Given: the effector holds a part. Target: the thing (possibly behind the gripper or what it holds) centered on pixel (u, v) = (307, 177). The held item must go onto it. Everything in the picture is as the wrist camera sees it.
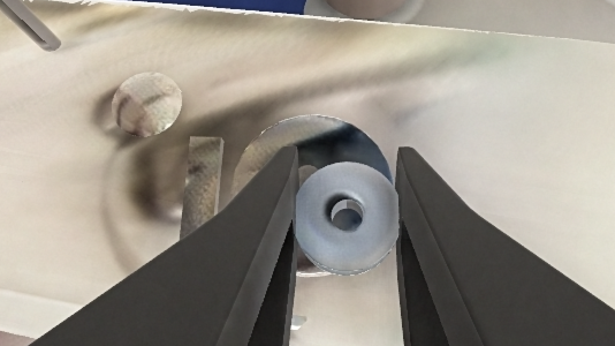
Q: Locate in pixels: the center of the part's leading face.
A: x=347, y=223

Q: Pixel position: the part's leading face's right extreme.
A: x=398, y=223

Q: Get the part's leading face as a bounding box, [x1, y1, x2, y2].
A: [295, 173, 398, 275]

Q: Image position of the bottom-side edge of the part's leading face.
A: x=346, y=275

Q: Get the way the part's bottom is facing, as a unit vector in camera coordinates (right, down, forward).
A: [-0.06, 0.32, 0.95]

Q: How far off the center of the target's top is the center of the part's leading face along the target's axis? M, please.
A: 0.0016 m

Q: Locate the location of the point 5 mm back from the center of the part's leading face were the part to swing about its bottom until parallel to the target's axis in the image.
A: x=346, y=218

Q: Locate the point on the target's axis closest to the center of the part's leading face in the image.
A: x=306, y=176

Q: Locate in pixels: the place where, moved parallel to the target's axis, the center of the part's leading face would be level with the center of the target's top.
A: x=347, y=224

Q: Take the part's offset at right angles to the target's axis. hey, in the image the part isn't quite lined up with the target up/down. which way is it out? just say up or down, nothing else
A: down

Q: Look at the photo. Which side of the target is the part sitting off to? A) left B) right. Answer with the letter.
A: B

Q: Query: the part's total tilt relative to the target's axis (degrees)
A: 1°
